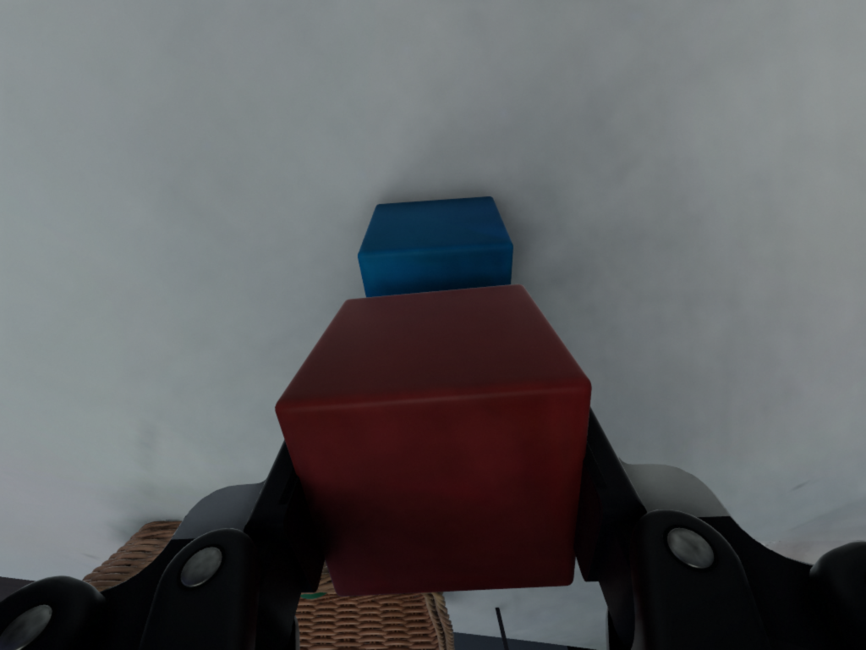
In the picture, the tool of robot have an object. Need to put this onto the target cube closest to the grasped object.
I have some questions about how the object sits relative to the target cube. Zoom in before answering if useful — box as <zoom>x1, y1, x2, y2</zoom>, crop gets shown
<zoom>170, 60, 700, 590</zoom>
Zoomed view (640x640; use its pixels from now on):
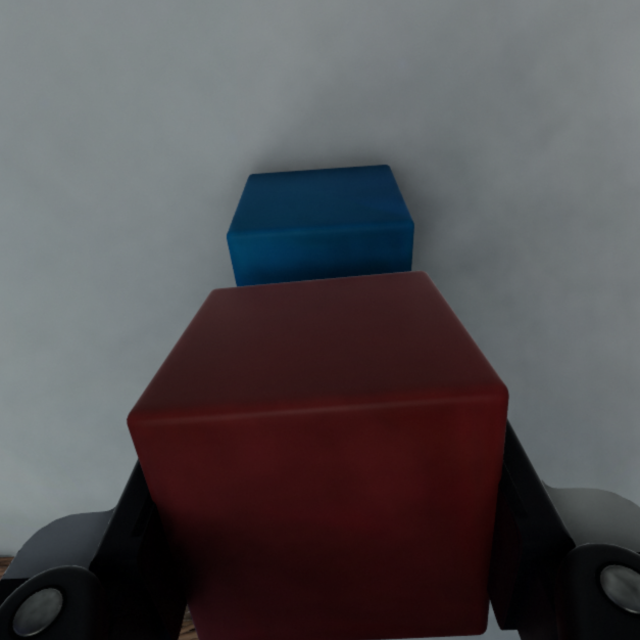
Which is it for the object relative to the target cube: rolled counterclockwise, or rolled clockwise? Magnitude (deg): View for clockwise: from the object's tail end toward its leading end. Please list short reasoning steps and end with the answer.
Across its leading end, its midline runs from (229, 379) to (426, 363)
Matched to the target cube, that would run from (228, 376) to (426, 366)
So it's rolled about 2° counterclockwise
Answer: counterclockwise, 2°
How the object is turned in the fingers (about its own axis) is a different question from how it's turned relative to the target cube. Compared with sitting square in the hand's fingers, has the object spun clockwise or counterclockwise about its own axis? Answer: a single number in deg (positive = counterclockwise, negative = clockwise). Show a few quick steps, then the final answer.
Across its leading end, its midline runs from (229, 379) to (426, 363)
Square in the fingers, that would run from (229, 377) to (426, 365)
So it's rolled about 1° counterclockwise
Answer: 1
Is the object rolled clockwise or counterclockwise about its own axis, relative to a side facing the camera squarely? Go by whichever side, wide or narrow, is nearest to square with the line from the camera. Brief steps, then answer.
Across its leading end, its midline runs from (229, 379) to (426, 363)
Square to the camera, that would run from (228, 372) to (426, 370)
So it's rolled about 4° counterclockwise
Answer: counterclockwise
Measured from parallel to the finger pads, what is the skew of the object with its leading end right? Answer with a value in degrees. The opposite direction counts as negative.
0
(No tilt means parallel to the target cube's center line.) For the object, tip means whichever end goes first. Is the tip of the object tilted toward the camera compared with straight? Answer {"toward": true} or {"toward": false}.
{"toward": false}
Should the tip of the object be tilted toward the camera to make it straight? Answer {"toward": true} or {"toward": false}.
{"toward": true}
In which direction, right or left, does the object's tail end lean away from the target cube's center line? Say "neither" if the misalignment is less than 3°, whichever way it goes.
neither
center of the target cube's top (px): (324, 306)
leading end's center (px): (326, 371)
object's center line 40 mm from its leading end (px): (328, 494)
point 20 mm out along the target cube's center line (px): (326, 351)
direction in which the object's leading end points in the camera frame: [0.01, -0.41, 0.91]
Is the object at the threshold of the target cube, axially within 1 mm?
no
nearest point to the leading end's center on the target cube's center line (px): (326, 364)
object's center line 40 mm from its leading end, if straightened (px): (331, 527)
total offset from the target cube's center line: 2.3 mm
